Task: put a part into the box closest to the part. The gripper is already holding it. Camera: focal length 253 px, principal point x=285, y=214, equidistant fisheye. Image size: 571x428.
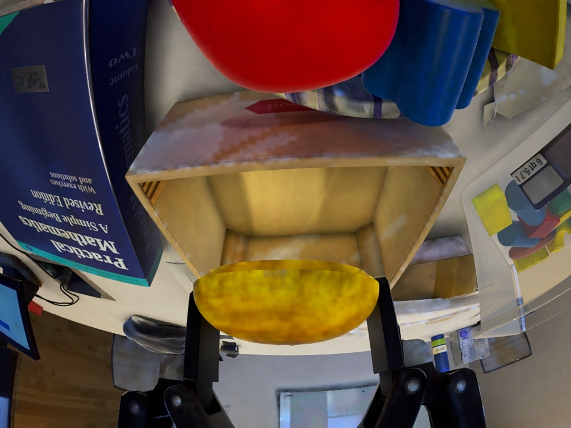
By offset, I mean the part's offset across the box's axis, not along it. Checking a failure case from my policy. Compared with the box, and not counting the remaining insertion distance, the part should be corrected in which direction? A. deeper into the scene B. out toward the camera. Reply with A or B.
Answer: A
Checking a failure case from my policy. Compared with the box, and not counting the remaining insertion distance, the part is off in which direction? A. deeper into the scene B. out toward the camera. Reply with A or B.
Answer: B
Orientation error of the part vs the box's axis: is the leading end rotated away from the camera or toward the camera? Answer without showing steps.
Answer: toward
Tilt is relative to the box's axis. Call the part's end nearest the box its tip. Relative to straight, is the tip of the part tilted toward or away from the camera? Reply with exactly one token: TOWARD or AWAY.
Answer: TOWARD
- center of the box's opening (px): x=299, y=259
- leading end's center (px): x=285, y=284
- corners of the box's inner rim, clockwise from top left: x=135, y=182, x=455, y=166, x=383, y=294, x=220, y=300
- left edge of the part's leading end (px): x=205, y=282
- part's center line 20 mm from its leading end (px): x=285, y=334
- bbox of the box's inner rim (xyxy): [135, 166, 455, 300]
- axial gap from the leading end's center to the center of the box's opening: 24 mm
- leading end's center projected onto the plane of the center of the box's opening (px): x=286, y=234
